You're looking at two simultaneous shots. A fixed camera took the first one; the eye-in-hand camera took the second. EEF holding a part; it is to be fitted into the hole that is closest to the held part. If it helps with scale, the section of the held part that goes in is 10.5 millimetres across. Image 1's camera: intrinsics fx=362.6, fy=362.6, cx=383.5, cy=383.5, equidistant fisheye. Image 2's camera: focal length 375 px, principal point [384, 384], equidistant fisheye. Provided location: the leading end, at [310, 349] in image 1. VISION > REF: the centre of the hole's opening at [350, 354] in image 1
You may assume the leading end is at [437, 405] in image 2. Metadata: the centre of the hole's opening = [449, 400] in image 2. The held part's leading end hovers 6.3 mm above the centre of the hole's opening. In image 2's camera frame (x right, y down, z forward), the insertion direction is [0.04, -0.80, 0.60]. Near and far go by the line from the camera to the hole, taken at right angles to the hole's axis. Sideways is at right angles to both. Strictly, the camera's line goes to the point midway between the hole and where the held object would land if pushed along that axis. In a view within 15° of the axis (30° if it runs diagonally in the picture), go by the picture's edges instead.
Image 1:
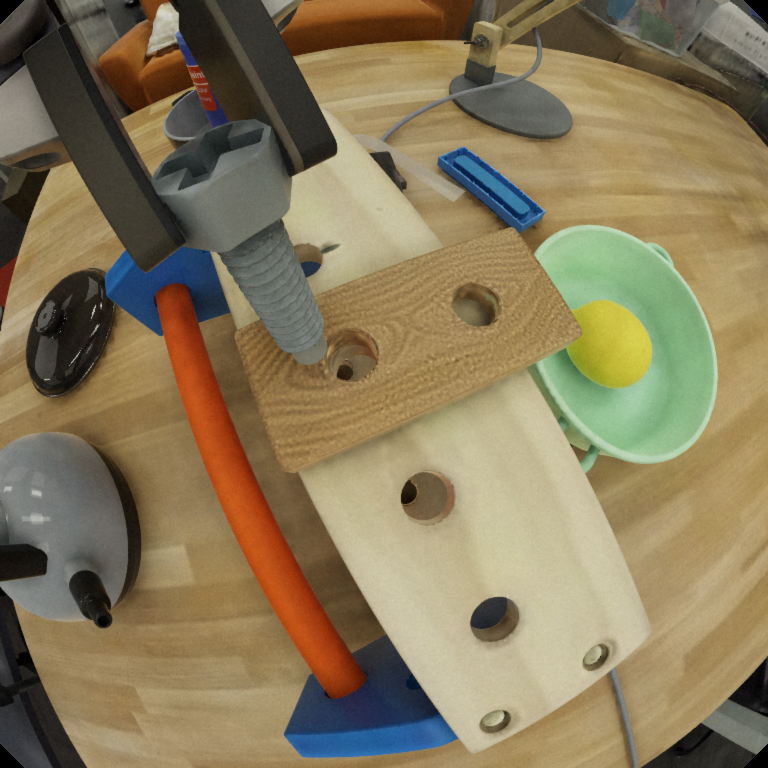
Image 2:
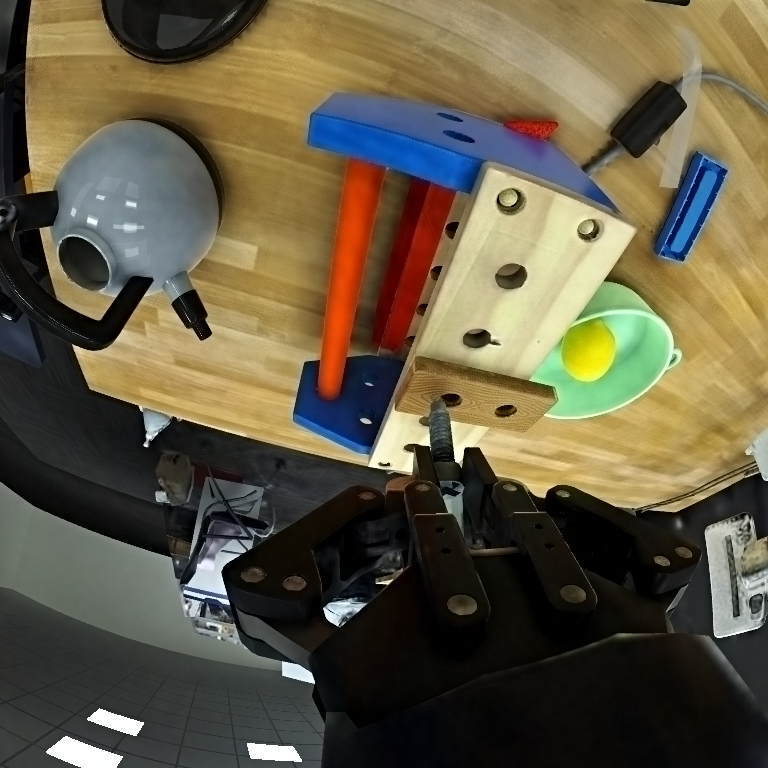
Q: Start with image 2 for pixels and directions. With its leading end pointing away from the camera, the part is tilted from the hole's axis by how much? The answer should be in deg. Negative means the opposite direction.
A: 10

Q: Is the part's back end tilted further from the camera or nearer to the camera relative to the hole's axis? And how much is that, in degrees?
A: 10° nearer

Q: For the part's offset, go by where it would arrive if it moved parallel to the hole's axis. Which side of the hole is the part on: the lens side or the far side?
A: the lens side

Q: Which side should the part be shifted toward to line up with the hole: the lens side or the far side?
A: the far side

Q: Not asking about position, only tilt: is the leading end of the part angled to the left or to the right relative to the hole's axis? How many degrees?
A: 2° left

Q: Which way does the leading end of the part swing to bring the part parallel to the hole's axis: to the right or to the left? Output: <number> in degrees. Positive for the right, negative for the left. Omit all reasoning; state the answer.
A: 2

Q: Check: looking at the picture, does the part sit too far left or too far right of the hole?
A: Too far left
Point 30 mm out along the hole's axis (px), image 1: [335, 294]
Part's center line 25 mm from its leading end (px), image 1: [273, 281]
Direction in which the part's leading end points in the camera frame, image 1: [0.09, 0.40, 0.91]
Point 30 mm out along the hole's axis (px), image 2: [452, 449]
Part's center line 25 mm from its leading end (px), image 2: [441, 442]
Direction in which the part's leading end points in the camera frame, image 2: [0.03, -0.69, 0.73]
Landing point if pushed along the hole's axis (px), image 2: [437, 395]
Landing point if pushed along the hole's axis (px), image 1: [315, 358]
